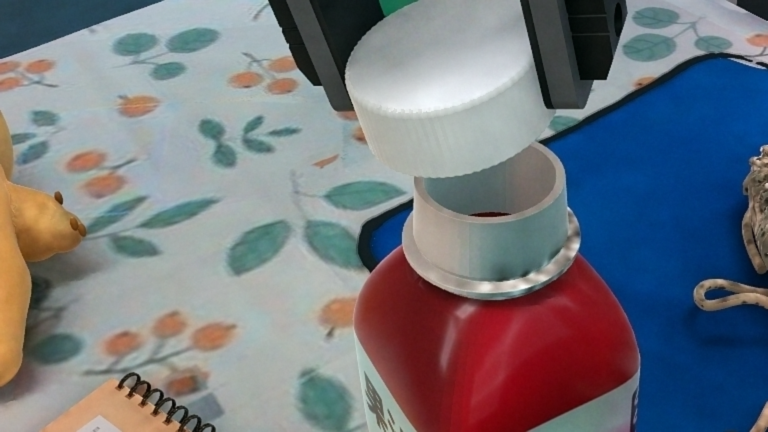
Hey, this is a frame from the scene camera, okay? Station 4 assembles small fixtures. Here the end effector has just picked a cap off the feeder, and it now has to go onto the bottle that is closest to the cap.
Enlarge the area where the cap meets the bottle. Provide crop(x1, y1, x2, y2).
crop(190, 0, 560, 370)
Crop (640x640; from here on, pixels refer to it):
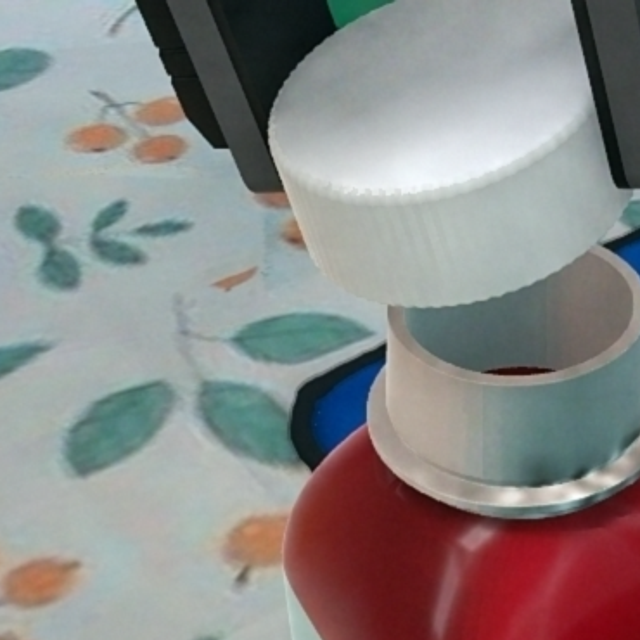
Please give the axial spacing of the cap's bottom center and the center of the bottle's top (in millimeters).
19.5 mm
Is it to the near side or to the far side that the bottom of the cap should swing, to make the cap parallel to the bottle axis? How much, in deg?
Near side, 4°
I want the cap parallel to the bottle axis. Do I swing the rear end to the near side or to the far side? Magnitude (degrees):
Far side, 4°
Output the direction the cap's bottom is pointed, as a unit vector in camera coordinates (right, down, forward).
[0.29, 0.70, 0.65]
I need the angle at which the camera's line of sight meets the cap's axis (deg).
53°
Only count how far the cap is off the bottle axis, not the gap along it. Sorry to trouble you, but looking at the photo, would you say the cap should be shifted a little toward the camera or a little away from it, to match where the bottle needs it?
away
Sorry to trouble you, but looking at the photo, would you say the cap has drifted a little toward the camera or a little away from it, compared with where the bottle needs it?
toward
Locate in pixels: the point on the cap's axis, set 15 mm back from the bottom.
(438, 90)
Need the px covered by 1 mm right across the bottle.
7.9
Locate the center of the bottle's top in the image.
(517, 302)
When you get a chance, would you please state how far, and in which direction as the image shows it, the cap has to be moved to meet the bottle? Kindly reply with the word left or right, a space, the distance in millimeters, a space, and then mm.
right 5.4 mm
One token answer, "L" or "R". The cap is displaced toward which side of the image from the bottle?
L
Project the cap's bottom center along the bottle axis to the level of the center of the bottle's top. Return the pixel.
(474, 321)
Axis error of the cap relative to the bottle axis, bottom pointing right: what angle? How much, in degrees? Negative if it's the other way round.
12
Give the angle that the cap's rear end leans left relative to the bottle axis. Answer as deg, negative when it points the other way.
12
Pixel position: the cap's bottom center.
(469, 191)
